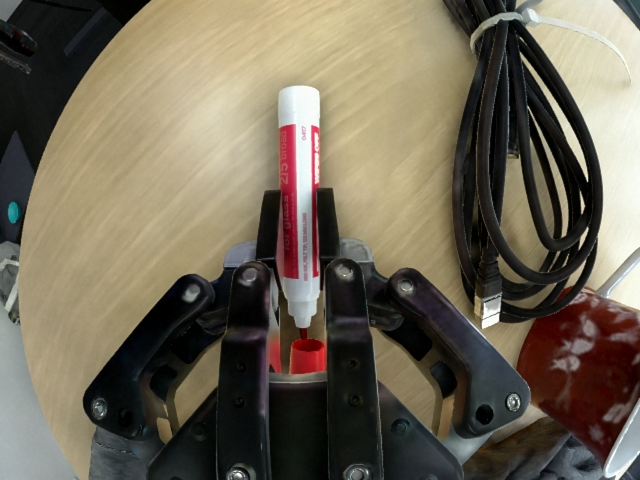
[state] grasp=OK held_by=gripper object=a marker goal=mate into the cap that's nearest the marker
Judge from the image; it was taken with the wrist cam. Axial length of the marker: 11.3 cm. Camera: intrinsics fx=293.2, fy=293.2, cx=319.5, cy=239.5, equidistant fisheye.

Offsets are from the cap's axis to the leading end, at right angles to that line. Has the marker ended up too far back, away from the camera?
Yes
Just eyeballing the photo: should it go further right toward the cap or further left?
It should go further right.
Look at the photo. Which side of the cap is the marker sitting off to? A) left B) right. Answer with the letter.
A
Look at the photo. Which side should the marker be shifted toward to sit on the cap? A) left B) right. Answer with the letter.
B
